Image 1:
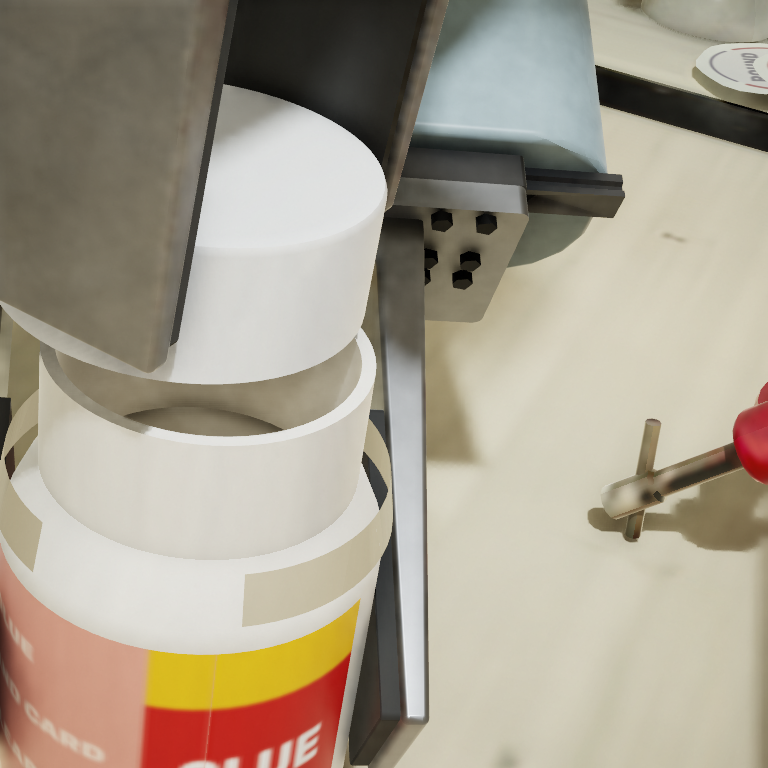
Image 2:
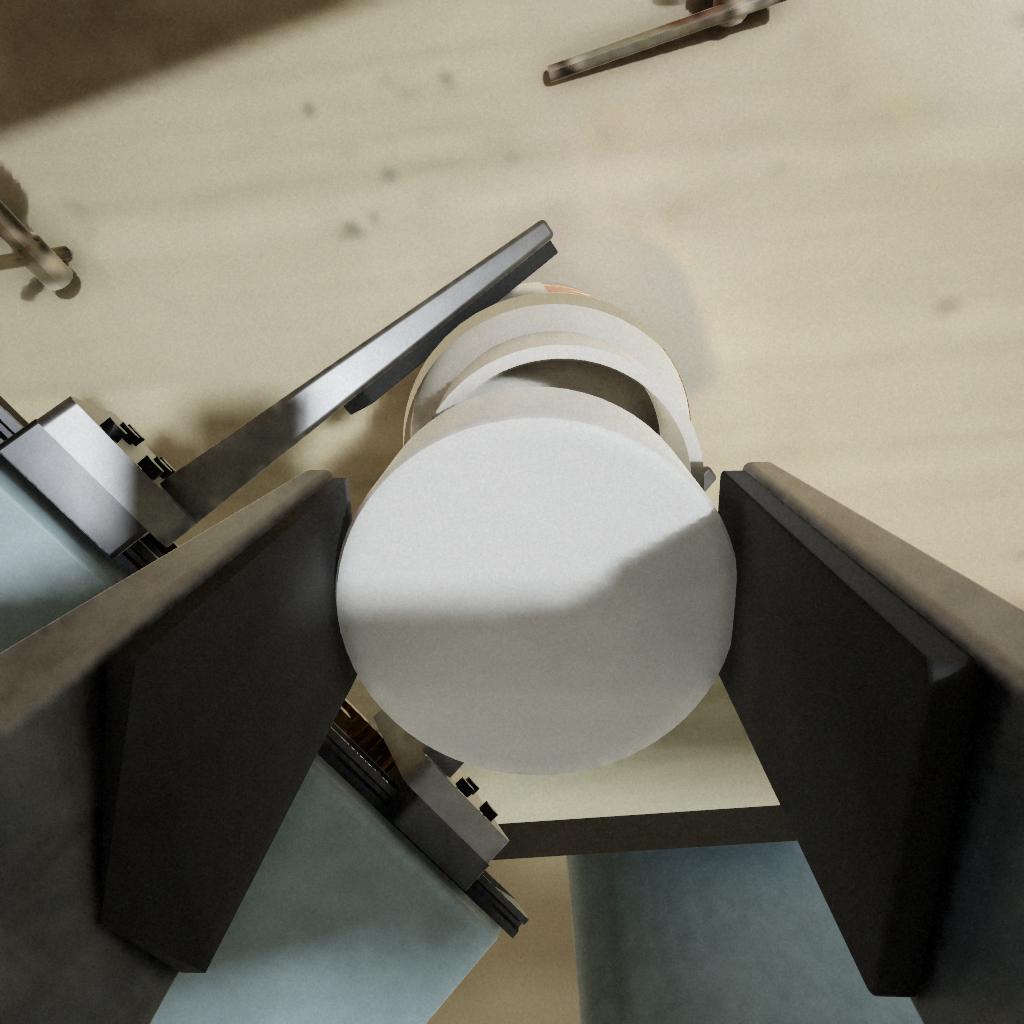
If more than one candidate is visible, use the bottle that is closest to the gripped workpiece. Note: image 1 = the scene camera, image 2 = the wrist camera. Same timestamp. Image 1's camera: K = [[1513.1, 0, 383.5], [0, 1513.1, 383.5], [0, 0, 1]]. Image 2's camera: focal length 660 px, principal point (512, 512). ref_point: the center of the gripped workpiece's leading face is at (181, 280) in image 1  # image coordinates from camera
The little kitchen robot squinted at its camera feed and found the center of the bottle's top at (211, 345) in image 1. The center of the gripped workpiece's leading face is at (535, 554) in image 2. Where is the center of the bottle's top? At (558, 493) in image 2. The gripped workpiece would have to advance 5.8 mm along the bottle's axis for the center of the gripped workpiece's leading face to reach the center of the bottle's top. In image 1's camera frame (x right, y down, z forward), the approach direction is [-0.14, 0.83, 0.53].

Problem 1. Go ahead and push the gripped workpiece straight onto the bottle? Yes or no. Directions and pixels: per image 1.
No. Shift the gripped workpiece 4.9 mm right and 7.5 mm toward the camera. Then guide it straight on.

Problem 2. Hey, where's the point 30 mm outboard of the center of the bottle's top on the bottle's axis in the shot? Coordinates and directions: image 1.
(229, 147)

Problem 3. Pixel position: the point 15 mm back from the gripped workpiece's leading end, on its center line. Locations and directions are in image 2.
(535, 599)

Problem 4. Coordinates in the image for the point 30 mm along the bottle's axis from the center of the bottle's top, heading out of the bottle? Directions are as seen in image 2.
(570, 580)

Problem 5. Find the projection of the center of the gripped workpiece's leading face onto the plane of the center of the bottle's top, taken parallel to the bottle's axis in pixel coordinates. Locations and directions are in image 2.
(534, 539)

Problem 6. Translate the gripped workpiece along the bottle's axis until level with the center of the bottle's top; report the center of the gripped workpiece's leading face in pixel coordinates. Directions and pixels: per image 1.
(178, 315)
